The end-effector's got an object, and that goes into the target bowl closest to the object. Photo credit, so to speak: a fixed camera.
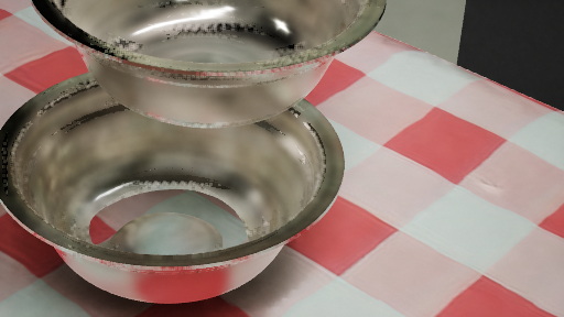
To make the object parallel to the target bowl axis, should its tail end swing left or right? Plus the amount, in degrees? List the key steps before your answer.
Leading end at (205, 78)
30 mm back along its center line: (207, 11)
If it were straight, that would be at (206, 11)
The difference has a component of 1.0 px right
At about 2.64 px/mm, that's 1.0 / 2.64 = 0.4 mm
Its tail end leans asin(0.4 / 30) = 1° that way, so its leading end points left
Answer: 1 degree left
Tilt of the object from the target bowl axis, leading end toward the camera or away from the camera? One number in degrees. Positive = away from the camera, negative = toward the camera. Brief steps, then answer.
If it were straight, the object would be seen about 58° from end-on
It's seen about 58° from end-on
Its tail end leans 58 - 58 = 0°
Answer: 0
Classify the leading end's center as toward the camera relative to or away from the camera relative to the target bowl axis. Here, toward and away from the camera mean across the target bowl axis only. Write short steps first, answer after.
Leading end at (205, 78), target bowl at (167, 153)
Gap along the axis ≈ 14.8 mm
Pushed straight in, it lands at (204, 110)
Its miss has a component of 44.1 px away from the camera
Scale that way ≈ 1.45 px/mm
Offset = 44.1 / 1.45 = 30.4 mm
Answer: Away
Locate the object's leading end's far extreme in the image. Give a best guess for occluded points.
(204, 32)
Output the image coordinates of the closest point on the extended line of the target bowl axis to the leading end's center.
(167, 121)
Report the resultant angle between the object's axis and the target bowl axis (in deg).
1
